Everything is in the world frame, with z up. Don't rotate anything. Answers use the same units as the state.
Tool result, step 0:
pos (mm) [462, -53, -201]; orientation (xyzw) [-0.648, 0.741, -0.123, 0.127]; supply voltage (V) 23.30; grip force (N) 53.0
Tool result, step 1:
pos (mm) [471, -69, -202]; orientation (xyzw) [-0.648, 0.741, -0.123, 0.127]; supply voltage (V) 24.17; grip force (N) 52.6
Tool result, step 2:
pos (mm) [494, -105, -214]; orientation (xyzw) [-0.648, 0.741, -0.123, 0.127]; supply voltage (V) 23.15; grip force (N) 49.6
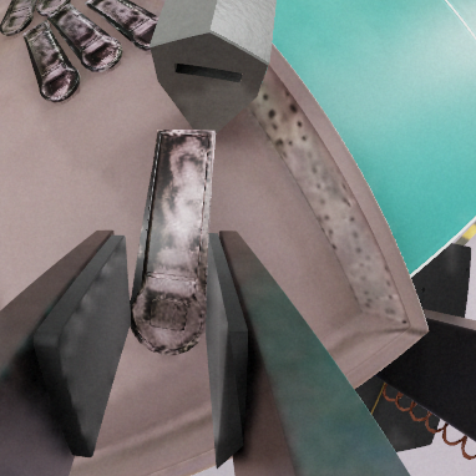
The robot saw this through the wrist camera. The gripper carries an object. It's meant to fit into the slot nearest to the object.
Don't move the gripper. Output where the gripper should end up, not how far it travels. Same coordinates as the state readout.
[494, -105, -214]
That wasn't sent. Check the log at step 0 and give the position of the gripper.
[462, -53, -201]
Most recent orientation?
[-0.648, 0.741, -0.123, 0.127]
